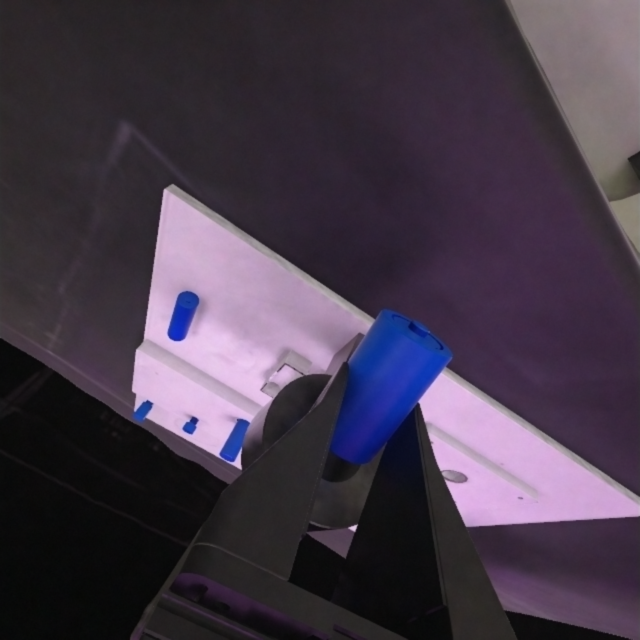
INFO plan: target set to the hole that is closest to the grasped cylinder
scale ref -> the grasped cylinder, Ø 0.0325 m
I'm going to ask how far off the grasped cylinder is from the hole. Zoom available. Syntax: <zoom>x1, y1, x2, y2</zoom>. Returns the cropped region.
<zoom>230, 320, 450, 540</zoom>
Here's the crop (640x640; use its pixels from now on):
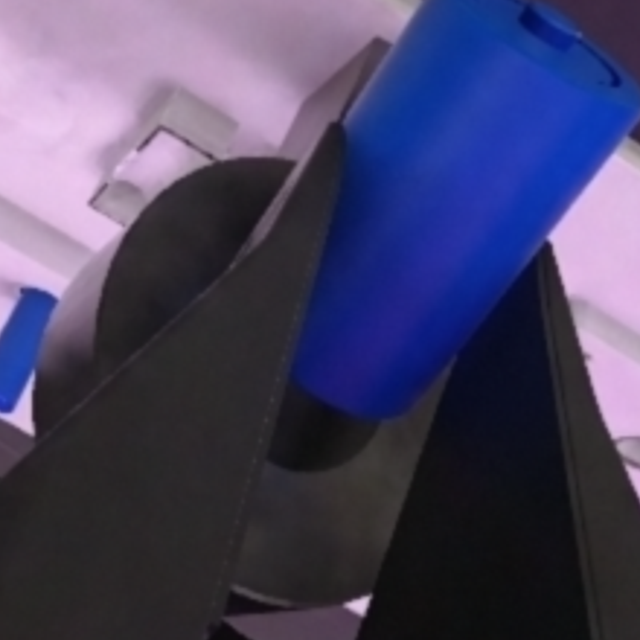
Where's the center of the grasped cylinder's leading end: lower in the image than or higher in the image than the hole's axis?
higher
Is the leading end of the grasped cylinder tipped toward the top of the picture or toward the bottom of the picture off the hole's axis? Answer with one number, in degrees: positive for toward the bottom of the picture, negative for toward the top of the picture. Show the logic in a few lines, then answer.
Leading end at (329, 333)
50 mm back along its center line: (511, 79)
If it were straight, that would be at (546, 223)
The difference has a component of 154.6 px toward the top of the picture
At about 8.06 px/mm, that's 154.6 / 8.06 = 19.2 mm
Its rear end leans asin(19.2 / 50) = 23° that way, so its leading end points toward the bottom of the picture
Answer: 23
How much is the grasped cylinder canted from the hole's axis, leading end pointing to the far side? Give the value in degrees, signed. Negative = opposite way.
-20
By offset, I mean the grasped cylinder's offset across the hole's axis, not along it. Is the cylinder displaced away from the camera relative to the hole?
Yes
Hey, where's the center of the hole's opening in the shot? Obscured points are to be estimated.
(300, 354)
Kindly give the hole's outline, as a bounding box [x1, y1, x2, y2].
[203, 249, 389, 472]
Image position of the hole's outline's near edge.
(213, 397)
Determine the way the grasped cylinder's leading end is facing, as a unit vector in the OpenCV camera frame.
[-0.48, 0.82, 0.31]
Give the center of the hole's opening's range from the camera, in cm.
16.1 cm
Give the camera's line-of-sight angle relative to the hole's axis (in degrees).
33
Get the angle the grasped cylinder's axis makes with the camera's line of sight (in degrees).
58
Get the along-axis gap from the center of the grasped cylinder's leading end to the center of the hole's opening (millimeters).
7.5
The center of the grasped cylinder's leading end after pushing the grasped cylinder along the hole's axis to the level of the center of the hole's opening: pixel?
(305, 345)
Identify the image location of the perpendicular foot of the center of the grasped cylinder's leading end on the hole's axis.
(324, 342)
